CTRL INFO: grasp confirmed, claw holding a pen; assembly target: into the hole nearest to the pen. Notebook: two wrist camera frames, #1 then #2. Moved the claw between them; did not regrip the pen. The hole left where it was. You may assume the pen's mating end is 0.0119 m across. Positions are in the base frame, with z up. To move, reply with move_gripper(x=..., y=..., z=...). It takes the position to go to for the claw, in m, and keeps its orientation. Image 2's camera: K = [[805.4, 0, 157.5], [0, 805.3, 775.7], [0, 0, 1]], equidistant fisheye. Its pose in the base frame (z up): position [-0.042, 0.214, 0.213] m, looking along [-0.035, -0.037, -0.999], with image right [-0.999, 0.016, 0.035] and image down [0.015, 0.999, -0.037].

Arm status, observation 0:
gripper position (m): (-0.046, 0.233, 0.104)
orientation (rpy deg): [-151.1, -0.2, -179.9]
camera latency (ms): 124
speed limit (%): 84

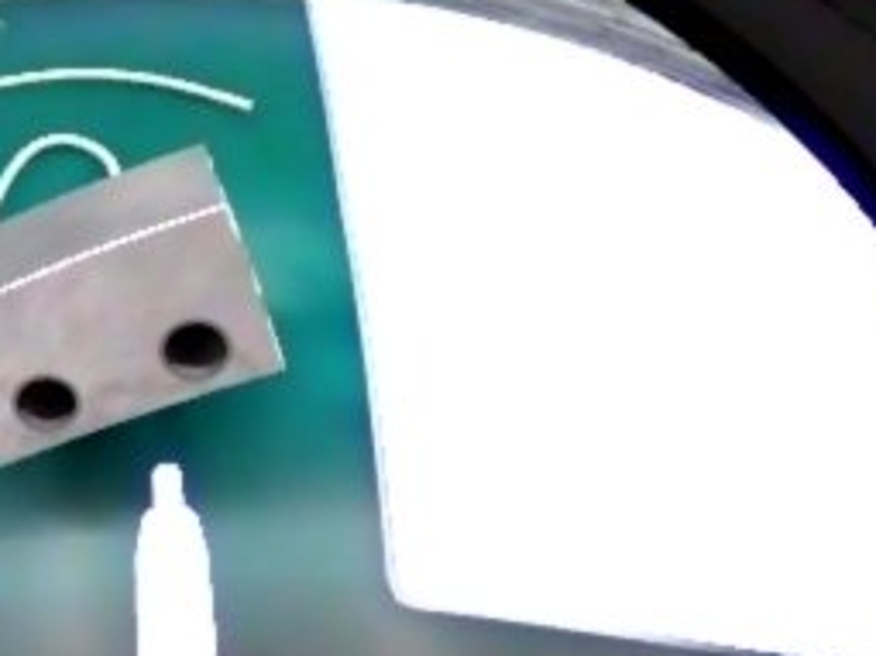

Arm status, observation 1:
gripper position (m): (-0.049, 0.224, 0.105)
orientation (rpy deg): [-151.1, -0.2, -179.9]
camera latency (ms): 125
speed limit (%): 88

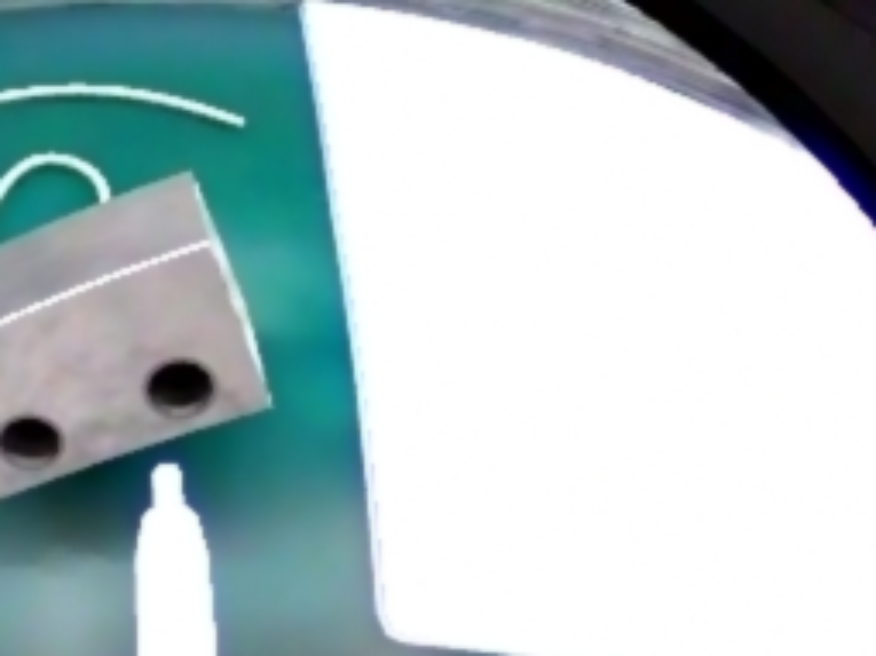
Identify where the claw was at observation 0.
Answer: (-0.046, 0.233, 0.104)
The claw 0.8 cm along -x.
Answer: move_gripper(x=-0.057, y=0.224, z=0.105)
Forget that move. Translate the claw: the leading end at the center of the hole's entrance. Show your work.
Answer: Now at (-0.049, 0.224, 0.105)
Move by (-0.004, -0.026, -0.013)
x: -0.049 - 0.004 = -0.053
y: 0.224 - 0.026 = 0.198
z: 0.105 - 0.013 = 0.092
Answer: move_gripper(x=-0.053, y=0.198, z=0.092)
